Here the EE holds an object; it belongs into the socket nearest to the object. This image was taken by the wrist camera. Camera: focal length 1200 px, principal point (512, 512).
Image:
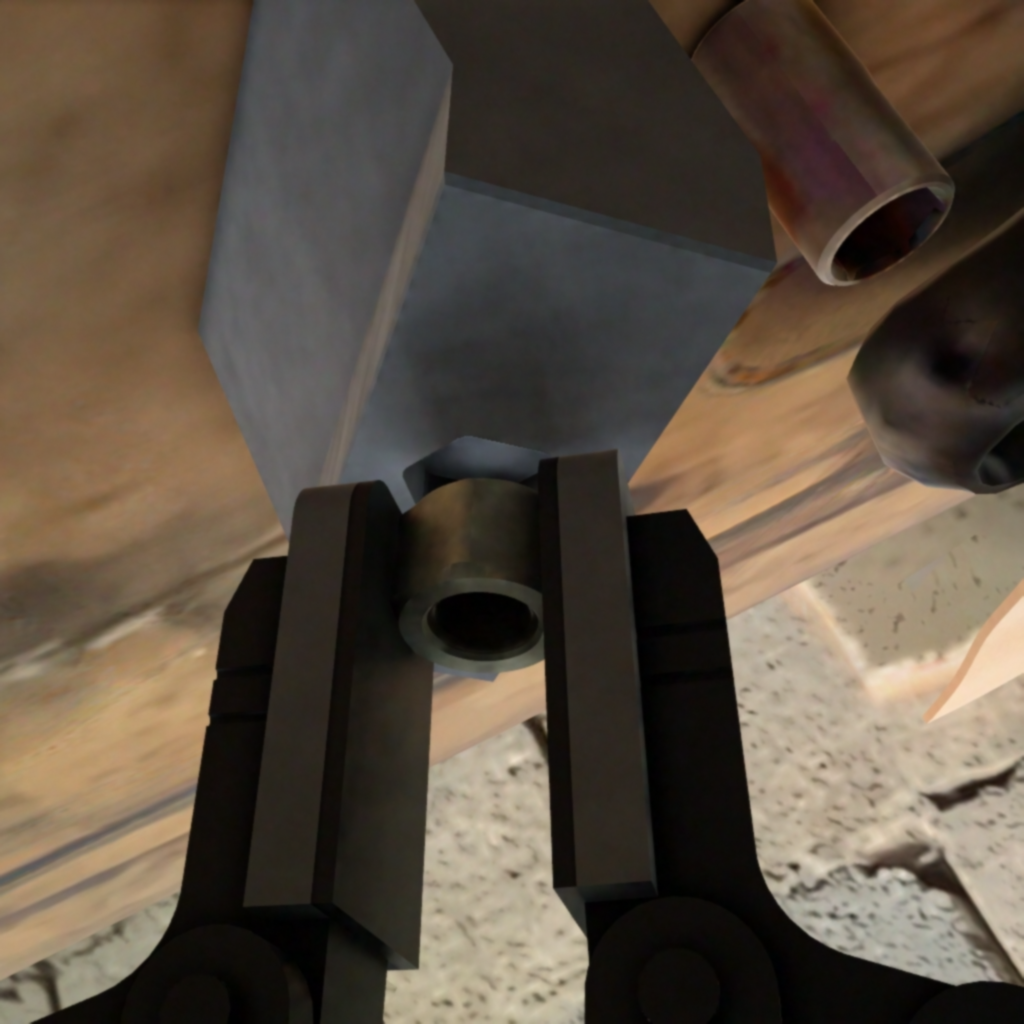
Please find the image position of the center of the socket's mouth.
(485, 489)

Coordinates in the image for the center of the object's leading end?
(487, 530)

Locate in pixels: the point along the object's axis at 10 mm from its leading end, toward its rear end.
(482, 618)

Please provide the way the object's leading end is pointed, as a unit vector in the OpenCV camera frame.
[0.03, -0.76, 0.64]

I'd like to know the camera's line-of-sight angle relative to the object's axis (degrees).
51

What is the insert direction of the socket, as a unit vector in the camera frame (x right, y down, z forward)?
[0.02, -0.81, 0.58]

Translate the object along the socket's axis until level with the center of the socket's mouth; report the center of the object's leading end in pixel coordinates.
(491, 438)

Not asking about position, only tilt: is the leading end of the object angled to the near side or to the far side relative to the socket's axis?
Far side

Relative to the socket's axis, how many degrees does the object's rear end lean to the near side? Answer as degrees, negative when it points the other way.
4

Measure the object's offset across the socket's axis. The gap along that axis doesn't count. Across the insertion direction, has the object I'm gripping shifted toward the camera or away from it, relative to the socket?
It has shifted toward the camera.

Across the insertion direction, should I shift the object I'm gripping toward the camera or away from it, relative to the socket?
I should shift it away from the camera.

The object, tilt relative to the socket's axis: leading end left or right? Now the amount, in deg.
1 degree right

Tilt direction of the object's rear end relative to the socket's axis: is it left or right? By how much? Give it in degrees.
1 degree left
